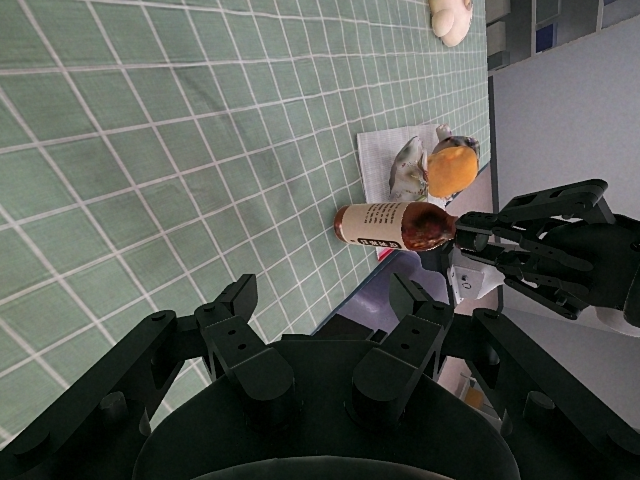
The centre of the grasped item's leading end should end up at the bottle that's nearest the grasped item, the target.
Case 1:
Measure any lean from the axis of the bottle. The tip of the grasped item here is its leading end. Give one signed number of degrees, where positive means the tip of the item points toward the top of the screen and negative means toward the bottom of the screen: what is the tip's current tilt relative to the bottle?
8

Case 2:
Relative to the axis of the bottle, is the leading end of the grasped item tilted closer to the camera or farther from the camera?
farther

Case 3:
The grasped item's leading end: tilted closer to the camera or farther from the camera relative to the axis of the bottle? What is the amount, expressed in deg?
11° farther

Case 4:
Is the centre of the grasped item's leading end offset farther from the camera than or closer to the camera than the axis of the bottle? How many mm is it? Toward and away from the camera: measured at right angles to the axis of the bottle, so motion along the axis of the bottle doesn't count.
Hard to tell from this view: probably between 2.0 mm closer and 12.0 mm farther. A closer look or another angle would help.
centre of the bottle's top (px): (456, 227)
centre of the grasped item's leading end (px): (462, 235)
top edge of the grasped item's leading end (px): (466, 220)
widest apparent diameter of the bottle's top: 23 px
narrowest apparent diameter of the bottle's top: 8 px
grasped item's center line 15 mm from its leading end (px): (476, 237)
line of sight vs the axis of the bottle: 71°
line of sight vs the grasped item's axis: 62°
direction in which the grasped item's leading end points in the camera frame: [-0.48, -0.21, 0.85]
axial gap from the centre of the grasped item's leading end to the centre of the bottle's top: 4.7 mm
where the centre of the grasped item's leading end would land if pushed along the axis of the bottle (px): (458, 234)
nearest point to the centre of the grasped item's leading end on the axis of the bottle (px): (460, 227)
